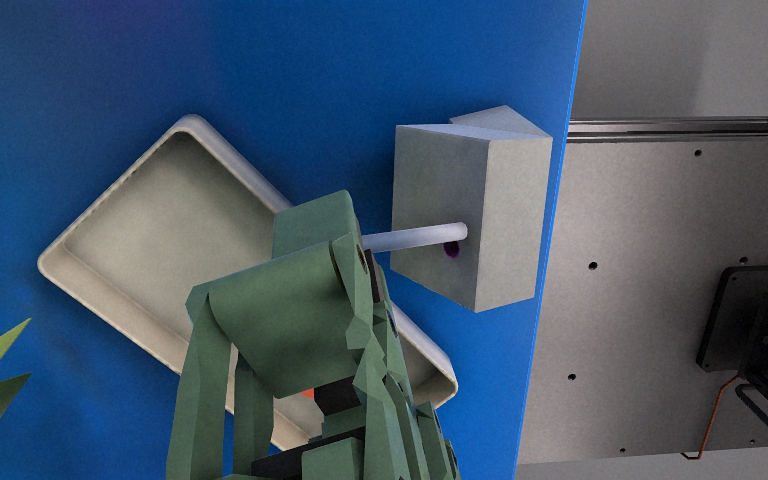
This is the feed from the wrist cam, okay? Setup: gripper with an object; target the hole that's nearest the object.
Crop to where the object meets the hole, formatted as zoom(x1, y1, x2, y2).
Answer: zoom(380, 170, 520, 310)
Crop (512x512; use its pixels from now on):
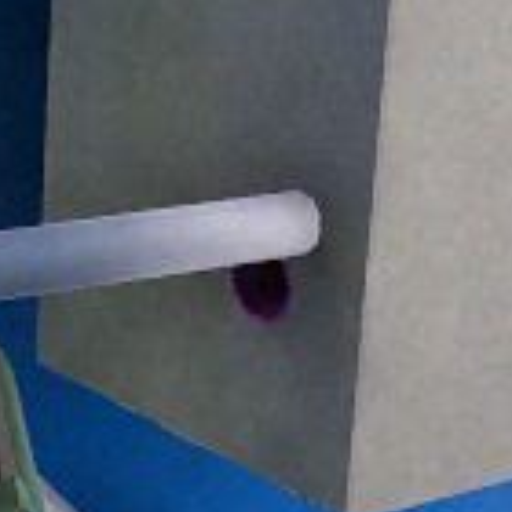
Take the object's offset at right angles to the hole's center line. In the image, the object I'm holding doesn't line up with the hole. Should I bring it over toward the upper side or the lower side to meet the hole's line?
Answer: lower
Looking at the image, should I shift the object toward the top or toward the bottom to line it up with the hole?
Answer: Shift it toward the bottom of the image.
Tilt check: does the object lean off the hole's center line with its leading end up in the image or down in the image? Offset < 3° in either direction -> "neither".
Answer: neither
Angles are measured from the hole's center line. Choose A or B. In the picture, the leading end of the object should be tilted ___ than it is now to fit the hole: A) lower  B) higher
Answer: B
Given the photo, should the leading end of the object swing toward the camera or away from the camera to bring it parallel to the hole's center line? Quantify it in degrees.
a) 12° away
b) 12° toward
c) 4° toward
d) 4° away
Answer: a
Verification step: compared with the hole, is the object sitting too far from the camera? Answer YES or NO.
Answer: NO
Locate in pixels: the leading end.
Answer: (309, 221)
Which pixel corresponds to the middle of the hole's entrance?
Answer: (260, 280)
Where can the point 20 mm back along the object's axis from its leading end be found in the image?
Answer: (114, 246)
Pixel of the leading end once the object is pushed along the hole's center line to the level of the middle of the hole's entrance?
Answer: (317, 220)
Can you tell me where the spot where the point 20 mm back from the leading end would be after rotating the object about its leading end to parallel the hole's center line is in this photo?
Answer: (139, 248)
